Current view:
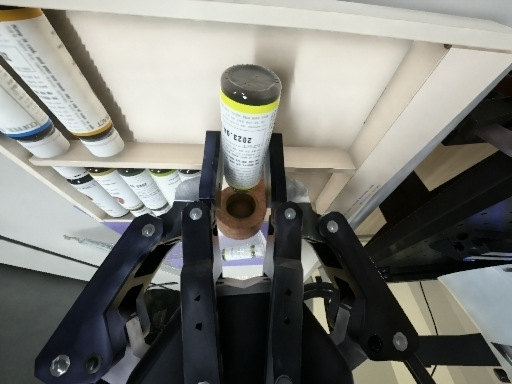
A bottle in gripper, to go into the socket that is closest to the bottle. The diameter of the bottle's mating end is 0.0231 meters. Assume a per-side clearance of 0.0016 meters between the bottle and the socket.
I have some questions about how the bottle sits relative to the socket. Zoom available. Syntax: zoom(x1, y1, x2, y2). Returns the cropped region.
zoom(140, 10, 370, 240)
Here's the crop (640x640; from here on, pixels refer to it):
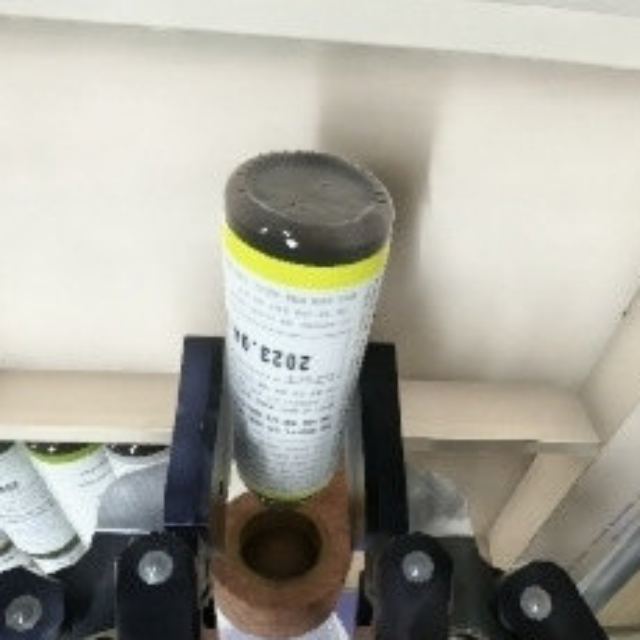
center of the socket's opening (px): (280, 542)
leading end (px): (283, 483)
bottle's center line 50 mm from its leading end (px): (299, 314)
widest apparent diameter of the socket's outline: 85 px
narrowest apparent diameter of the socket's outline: 72 px
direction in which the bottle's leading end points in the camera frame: [-0.12, 0.52, 0.84]
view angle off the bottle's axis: 34.3 degrees
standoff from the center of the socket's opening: 34 mm
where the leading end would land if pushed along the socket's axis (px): (278, 552)
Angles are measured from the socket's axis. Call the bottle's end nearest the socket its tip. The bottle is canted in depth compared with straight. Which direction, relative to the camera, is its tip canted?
Away from the camera
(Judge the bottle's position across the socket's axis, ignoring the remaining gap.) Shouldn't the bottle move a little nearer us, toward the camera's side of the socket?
No
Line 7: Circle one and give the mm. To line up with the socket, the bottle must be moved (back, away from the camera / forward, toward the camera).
Back, away from the camera, 4 mm
